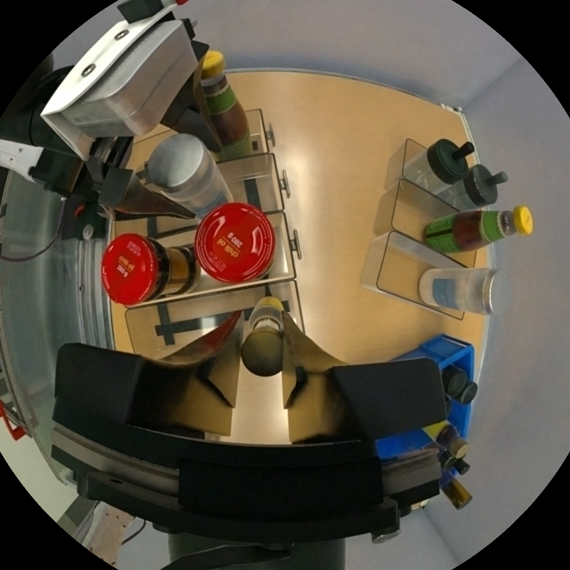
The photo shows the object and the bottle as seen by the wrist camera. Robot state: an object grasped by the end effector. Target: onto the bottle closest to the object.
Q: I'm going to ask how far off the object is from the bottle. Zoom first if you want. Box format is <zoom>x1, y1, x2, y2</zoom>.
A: <zoom>220, 290, 320, 390</zoom>
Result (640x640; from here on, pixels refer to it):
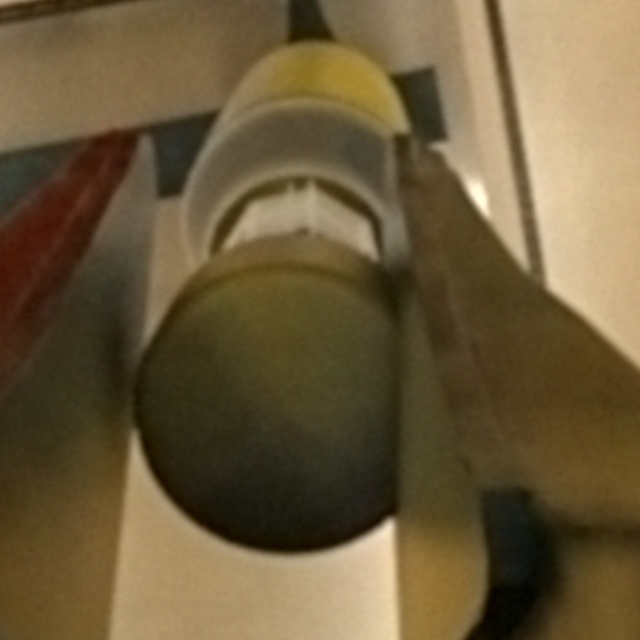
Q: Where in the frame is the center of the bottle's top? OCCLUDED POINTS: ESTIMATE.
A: [297, 299]
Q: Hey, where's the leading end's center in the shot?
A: [292, 365]
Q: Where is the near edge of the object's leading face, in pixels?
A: [306, 232]
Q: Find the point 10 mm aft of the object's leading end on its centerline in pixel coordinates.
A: [289, 391]
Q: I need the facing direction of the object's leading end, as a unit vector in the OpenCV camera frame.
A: [-0.05, 0.03, 1.00]
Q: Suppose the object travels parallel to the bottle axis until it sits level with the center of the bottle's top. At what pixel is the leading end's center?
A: [300, 285]
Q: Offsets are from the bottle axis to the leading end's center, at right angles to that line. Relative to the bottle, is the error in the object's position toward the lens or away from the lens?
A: Toward the lens
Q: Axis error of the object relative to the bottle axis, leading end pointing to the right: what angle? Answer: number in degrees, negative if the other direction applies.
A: 0.4
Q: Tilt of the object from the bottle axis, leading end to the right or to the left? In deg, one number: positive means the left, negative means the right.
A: -0.4
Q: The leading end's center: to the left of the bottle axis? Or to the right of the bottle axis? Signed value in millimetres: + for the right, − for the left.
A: 0.2
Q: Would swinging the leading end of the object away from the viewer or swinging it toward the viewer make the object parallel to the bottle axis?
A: toward
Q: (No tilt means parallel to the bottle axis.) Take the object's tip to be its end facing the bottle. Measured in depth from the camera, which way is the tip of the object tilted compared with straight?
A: Away from the camera
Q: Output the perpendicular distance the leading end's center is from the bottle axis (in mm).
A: 1.7
